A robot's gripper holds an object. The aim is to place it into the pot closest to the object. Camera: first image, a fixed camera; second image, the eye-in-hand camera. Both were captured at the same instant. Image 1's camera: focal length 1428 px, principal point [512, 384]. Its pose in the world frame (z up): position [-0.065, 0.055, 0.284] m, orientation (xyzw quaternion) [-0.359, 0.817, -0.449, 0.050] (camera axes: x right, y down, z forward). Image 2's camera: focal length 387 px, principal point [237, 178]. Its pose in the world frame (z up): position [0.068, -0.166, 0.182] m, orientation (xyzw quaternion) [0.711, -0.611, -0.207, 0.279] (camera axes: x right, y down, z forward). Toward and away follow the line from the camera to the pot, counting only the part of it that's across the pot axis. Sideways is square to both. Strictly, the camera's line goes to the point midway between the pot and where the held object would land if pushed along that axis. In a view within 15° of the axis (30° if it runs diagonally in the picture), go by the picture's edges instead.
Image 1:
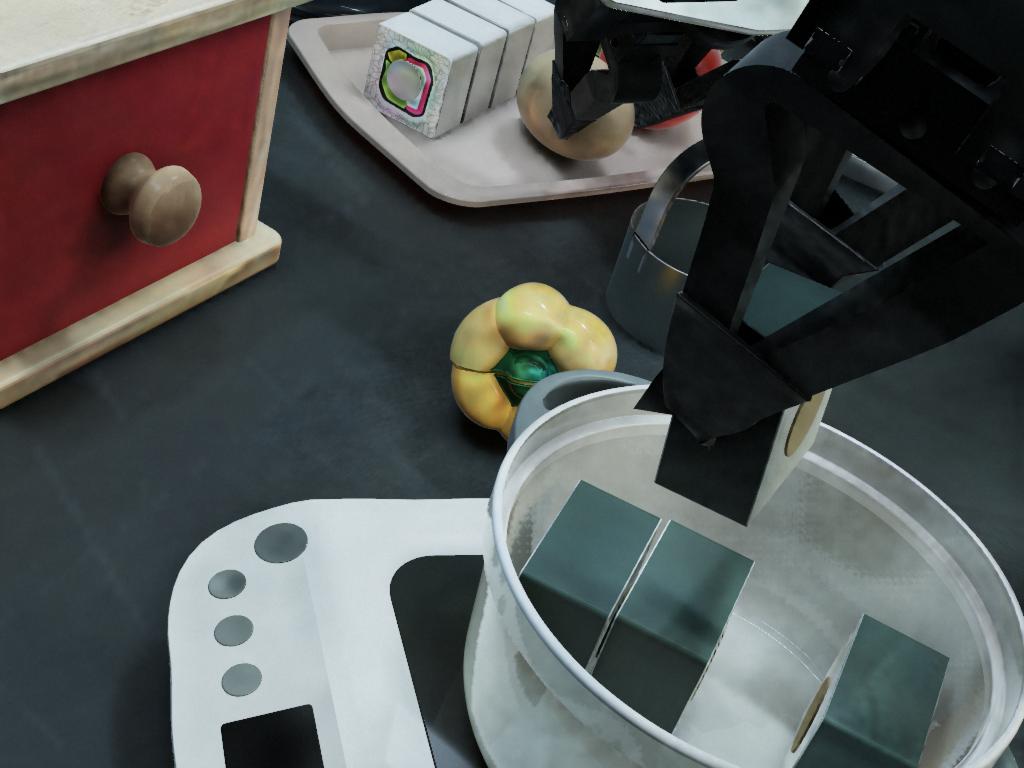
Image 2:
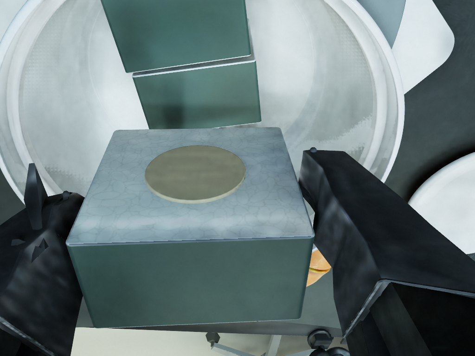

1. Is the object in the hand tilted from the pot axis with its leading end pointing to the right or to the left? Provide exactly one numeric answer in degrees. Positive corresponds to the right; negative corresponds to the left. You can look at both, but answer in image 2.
0
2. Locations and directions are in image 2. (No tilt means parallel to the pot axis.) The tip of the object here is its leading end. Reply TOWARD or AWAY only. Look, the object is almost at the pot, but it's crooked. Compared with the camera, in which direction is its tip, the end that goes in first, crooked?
AWAY
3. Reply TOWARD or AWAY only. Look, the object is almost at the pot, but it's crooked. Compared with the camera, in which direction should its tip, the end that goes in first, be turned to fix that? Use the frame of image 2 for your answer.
TOWARD
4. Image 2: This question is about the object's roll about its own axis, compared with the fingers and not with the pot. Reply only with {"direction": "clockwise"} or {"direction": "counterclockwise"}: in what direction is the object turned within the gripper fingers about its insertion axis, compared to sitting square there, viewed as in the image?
{"direction": "clockwise"}
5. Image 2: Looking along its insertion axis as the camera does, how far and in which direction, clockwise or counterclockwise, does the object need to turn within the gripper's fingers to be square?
It needs to turn 4° counterclockwise in the fingers.
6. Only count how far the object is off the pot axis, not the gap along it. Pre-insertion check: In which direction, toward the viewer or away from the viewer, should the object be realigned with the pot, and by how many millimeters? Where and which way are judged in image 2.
Away from the viewer, 13.7 mm
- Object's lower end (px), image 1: [736, 463]
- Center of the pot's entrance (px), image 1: [763, 563]
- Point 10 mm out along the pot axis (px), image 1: [780, 529]
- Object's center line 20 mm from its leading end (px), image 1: [760, 382]
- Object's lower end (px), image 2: [200, 166]
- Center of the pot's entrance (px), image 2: [204, 162]
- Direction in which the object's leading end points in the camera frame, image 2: [-0.06, -0.57, 0.82]
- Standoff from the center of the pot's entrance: 18.8 mm
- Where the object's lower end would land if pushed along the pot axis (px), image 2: [202, 123]
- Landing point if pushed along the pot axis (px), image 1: [706, 529]
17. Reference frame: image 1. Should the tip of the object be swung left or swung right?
It should be swung left.
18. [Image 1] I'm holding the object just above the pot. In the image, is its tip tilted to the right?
Yes
